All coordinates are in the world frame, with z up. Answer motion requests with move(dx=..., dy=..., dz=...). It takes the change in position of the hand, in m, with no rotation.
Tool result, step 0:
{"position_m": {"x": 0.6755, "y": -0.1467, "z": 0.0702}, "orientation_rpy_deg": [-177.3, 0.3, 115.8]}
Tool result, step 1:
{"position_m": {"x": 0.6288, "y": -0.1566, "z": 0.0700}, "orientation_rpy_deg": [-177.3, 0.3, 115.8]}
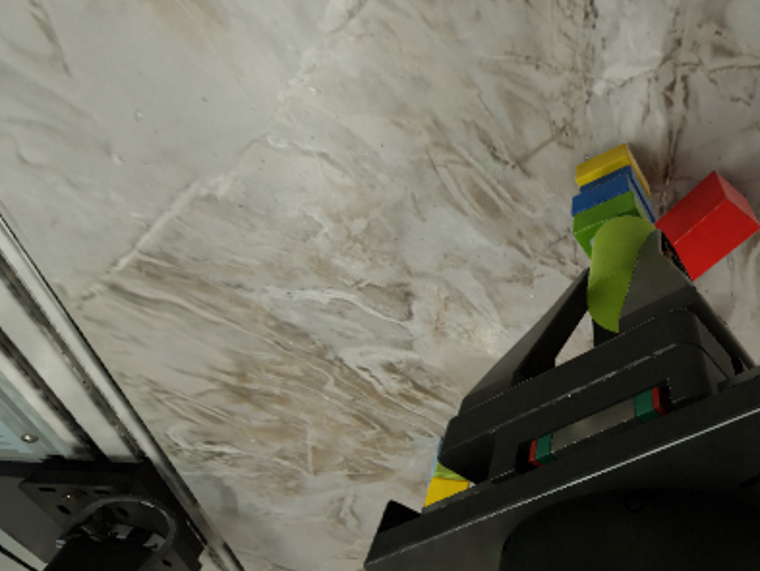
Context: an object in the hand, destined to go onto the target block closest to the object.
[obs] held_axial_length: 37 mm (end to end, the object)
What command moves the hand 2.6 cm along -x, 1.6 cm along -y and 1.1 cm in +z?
move(dx=-0.0260, dy=-0.0160, dz=0.0110)

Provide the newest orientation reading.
[-177.3, 0.3, 115.8]

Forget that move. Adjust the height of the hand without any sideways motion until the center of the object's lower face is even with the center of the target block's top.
move(dx=0.0000, dy=0.0000, dz=-0.0030)

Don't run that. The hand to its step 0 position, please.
move(dx=0.0467, dy=0.0099, dz=0.0002)
